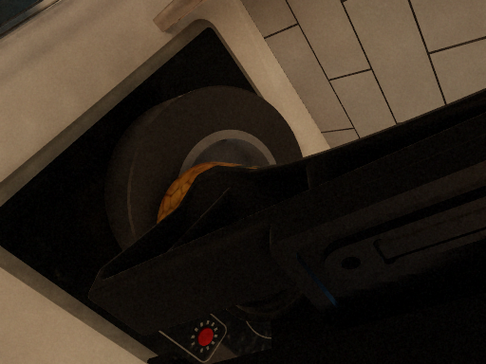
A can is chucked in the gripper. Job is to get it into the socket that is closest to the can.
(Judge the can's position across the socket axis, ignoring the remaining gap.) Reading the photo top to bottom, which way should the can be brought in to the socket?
Toward the top
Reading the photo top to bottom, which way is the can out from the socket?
Toward the bottom
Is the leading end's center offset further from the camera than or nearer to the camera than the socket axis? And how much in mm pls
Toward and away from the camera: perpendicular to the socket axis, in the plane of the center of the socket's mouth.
nearer, 15.2 mm
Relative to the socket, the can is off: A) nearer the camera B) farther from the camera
A
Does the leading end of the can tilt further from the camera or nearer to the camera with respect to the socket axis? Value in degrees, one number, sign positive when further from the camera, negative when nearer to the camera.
0
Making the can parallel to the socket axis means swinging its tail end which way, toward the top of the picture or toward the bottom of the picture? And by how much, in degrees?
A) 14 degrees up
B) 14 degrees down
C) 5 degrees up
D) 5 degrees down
C
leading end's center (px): [212, 219]
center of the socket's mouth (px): [234, 193]
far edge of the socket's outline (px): [275, 201]
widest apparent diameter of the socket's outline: 111 px
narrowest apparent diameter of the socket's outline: 90 px
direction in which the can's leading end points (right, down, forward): [-0.58, -0.11, 0.81]
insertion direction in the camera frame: [-0.60, -0.03, 0.80]
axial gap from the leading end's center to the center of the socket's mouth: 4.3 mm
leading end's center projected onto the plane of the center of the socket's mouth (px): [208, 218]
